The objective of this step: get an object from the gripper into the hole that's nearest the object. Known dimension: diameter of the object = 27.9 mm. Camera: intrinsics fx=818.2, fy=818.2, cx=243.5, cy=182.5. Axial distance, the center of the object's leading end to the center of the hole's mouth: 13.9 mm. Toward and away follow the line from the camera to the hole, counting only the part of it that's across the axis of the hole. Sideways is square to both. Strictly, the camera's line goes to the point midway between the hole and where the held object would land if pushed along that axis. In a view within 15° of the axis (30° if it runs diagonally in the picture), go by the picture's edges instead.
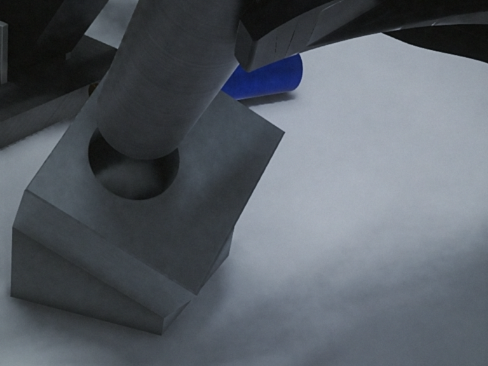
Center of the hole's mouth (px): [134, 155]
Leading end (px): [141, 117]
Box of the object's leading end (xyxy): [94, 74, 186, 161]
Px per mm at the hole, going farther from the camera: 2.9
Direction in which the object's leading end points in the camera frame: [-0.33, 0.31, 0.89]
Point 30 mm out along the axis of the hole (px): [158, 118]
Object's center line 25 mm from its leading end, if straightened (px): [162, 81]
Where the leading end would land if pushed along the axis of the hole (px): [130, 134]
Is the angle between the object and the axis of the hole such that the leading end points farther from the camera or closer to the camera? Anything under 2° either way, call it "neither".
neither
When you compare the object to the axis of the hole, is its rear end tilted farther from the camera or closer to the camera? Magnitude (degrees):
1° closer
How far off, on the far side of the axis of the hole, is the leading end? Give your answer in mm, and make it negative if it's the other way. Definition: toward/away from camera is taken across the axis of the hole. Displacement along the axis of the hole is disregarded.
6
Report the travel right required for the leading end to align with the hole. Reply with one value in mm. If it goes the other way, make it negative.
4
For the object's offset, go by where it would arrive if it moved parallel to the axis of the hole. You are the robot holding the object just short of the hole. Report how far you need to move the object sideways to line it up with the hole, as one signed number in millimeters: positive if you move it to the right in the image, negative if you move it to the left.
+4 mm
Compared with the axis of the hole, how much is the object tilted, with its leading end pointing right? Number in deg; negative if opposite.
0
